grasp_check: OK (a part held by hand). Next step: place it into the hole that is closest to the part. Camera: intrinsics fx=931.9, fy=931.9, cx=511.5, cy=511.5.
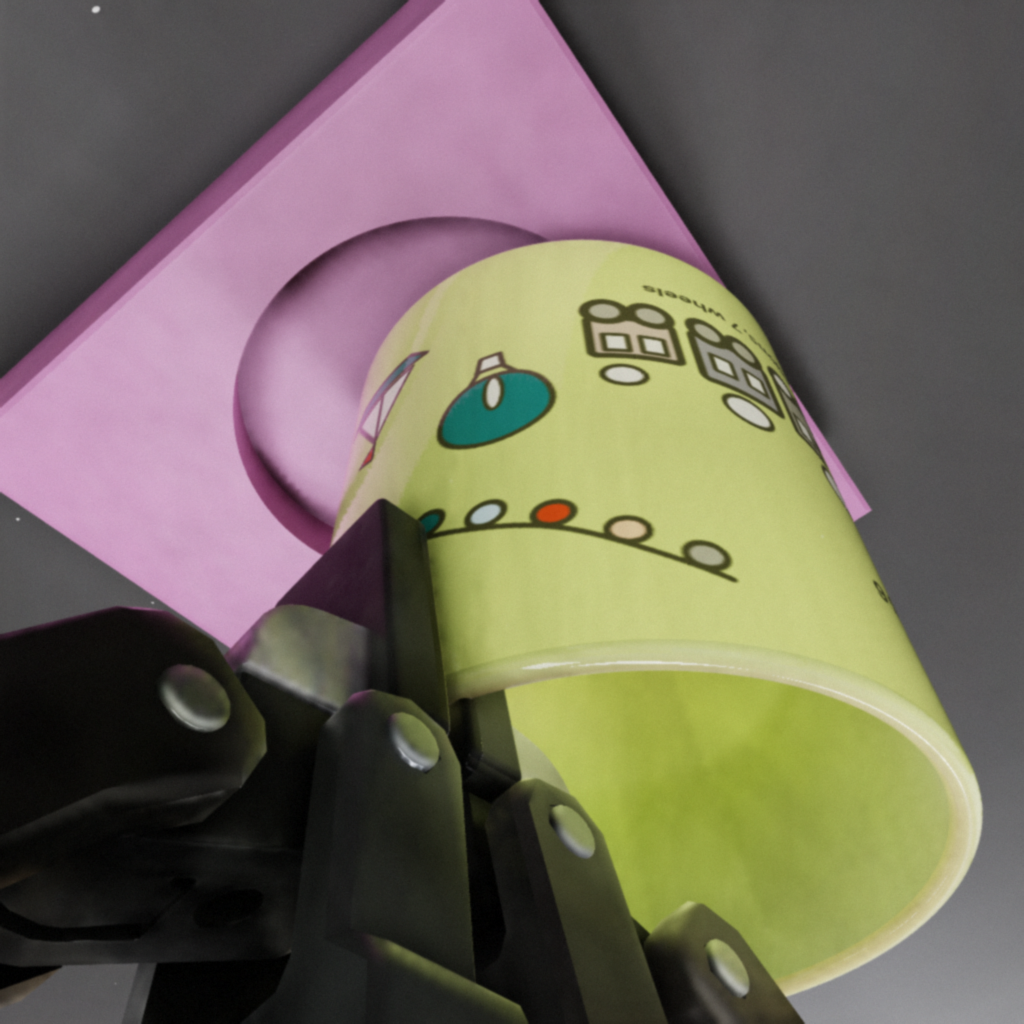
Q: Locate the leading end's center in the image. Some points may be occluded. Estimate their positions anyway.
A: [569, 434]

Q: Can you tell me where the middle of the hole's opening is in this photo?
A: [447, 422]

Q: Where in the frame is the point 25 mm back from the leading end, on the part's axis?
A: [578, 514]

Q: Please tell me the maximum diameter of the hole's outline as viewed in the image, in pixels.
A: 414

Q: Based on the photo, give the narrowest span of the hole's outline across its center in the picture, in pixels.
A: 363

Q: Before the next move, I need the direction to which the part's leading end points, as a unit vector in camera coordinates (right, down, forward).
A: [-0.02, -0.64, 0.77]

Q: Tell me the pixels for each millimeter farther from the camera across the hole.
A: 4.2

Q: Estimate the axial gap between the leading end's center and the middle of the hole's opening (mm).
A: 10.3

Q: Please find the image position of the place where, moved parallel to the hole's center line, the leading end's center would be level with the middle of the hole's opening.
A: [559, 409]

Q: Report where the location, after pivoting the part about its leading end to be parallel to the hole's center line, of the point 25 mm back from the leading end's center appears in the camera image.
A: [599, 503]

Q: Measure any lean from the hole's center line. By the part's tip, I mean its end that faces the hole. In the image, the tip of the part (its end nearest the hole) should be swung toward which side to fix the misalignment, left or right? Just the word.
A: left

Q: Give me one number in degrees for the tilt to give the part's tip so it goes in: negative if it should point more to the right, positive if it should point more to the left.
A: +9°

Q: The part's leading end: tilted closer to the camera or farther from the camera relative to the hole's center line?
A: closer

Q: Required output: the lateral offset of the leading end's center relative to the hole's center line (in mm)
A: 23.8
